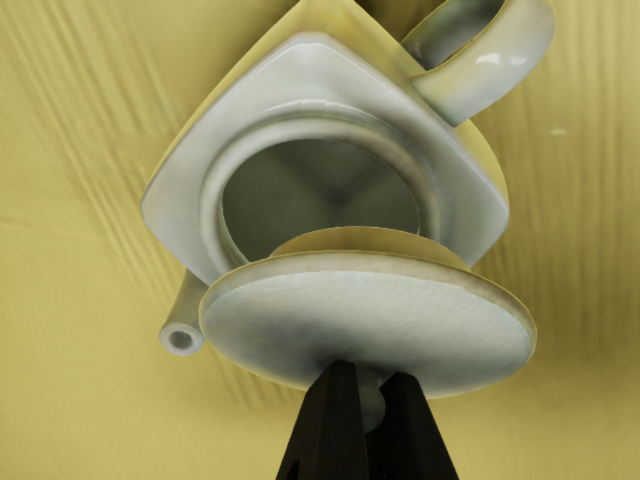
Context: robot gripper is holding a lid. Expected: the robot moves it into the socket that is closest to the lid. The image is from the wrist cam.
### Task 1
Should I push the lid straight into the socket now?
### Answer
Not yet. Tilt the lid's tail end 25° to the near side, pivoting on its leading end. Shift the lid 10 mm left and 1 mm to the far side. Then push it straight in.
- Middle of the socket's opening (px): (316, 234)
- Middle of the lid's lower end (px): (367, 280)
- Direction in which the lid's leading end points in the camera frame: [0.10, -0.85, 0.51]
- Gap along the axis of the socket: 15 mm
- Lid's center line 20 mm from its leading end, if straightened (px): (363, 359)
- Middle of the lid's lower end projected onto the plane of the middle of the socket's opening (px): (369, 234)
